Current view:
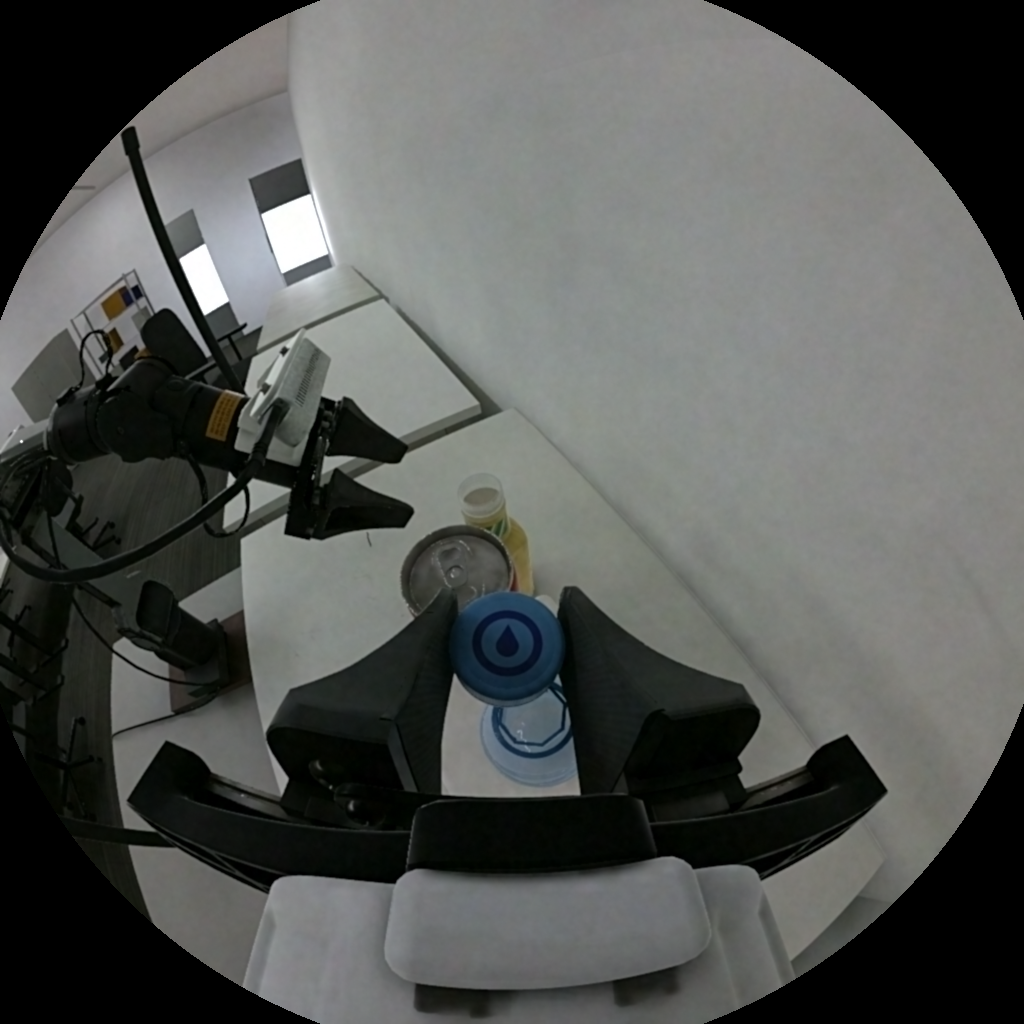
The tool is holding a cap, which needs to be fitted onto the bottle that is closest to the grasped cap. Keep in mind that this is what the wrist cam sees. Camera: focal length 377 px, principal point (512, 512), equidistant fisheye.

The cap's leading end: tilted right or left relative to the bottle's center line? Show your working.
Leading end at (506, 655)
10 mm back along its center line: (507, 646)
If it were straight, that would be at (501, 645)
The difference has a component of 5.2 px right
At about 3.74 px/mm, that's 5.2 / 3.74 = 1.4 mm
Its top leans asin(1.4 / 10) = 8° that way, so its leading end points left
=> Left
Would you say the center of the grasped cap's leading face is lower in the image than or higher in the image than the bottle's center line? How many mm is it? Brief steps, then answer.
Leading end at (506, 655), bottle at (532, 713)
Gap along the axis ≈ 31.7 mm
Pushed straight on, it lands at (516, 678)
Its miss has a component of 35.4 px up in the image
Scale that way ≈ 2.64 px/mm
Offset = 35.4 / 2.64 = 13.4 mm
=> Higher, 13.4 mm
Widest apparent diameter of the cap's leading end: 107 px
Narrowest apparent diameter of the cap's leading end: 101 px
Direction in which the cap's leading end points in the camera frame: [-0.04, 0.59, 0.80]
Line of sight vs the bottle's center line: 8 degrees
